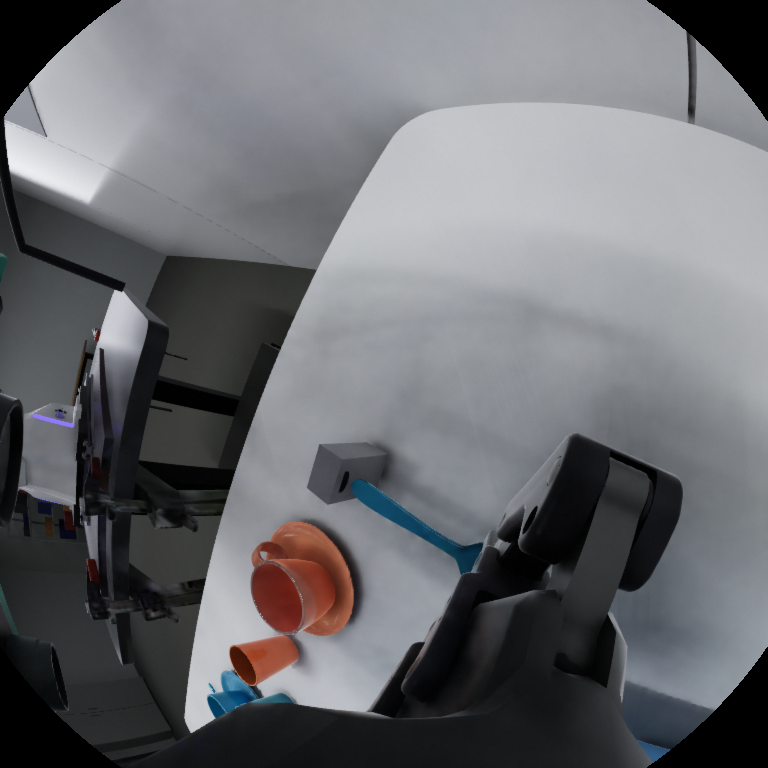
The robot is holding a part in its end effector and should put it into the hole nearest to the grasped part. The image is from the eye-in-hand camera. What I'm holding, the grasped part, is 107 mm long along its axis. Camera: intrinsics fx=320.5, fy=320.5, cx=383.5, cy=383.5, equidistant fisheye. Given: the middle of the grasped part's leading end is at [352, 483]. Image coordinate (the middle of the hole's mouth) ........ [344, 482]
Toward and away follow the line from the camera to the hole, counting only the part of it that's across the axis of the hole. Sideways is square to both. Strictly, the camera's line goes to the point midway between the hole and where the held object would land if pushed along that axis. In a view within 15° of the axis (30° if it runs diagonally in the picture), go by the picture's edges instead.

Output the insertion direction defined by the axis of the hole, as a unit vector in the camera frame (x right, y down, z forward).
[-0.75, -0.31, 0.58]

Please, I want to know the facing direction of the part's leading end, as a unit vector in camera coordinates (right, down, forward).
[-0.76, -0.31, 0.56]

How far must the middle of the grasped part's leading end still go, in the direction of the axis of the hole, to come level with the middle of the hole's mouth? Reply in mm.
3.6 mm

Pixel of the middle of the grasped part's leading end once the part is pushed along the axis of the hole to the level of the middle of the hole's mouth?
[348, 480]

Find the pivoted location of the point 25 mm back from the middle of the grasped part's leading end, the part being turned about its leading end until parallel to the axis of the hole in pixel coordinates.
[385, 505]

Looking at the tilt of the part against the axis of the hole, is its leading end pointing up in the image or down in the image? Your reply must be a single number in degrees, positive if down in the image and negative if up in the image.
0.5

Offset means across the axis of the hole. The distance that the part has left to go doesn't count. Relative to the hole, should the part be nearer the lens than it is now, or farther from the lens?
Nearer

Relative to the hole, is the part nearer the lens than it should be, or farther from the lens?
Farther
